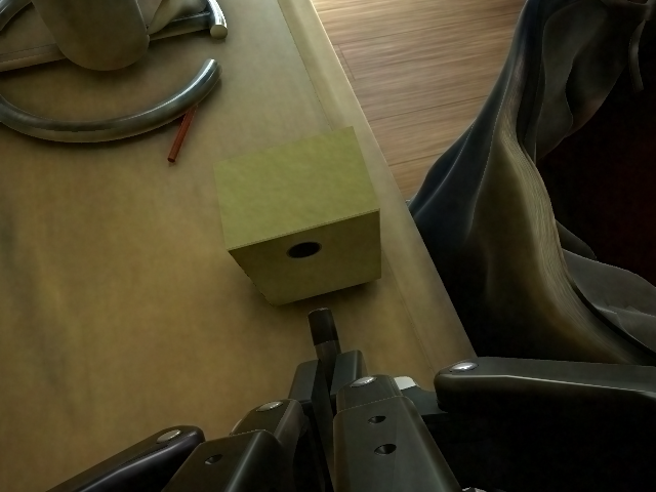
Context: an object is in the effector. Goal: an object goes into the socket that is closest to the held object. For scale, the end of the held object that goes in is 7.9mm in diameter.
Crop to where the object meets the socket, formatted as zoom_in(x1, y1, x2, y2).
zoom_in(220, 200, 400, 380)
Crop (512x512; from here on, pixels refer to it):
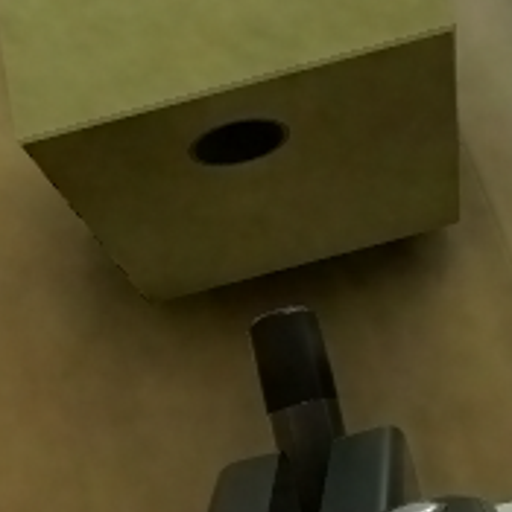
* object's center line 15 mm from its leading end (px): (313, 451)

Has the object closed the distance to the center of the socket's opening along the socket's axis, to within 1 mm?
no
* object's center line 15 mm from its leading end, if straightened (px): (312, 449)
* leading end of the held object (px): (280, 314)
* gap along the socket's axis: 21.1 mm
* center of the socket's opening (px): (239, 143)
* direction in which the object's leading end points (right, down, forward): [-0.24, -0.92, 0.32]
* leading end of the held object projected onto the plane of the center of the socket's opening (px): (240, 144)
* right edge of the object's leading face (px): (316, 306)

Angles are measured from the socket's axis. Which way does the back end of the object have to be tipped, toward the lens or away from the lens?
Toward the lens
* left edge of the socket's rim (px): (194, 153)
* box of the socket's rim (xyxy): [194, 120, 284, 164]
